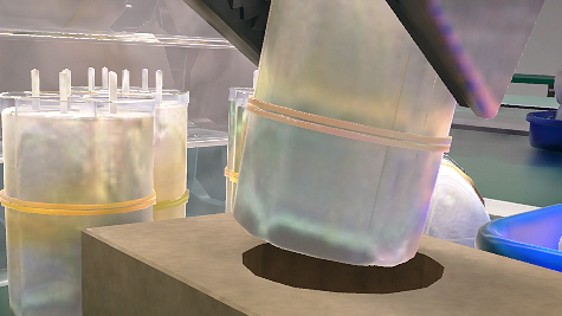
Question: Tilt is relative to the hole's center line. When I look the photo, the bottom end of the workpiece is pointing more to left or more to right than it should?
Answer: left
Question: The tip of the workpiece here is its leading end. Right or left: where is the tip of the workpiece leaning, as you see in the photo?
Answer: left
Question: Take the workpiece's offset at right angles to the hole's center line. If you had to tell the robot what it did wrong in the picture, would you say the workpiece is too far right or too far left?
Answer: I'd say it's too far left.
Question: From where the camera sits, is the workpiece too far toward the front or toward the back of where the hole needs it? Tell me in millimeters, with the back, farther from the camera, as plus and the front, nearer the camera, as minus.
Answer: +6 mm
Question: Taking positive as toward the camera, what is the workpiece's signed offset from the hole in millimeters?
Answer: -6 mm
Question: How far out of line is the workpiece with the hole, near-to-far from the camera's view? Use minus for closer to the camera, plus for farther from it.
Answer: +6 mm
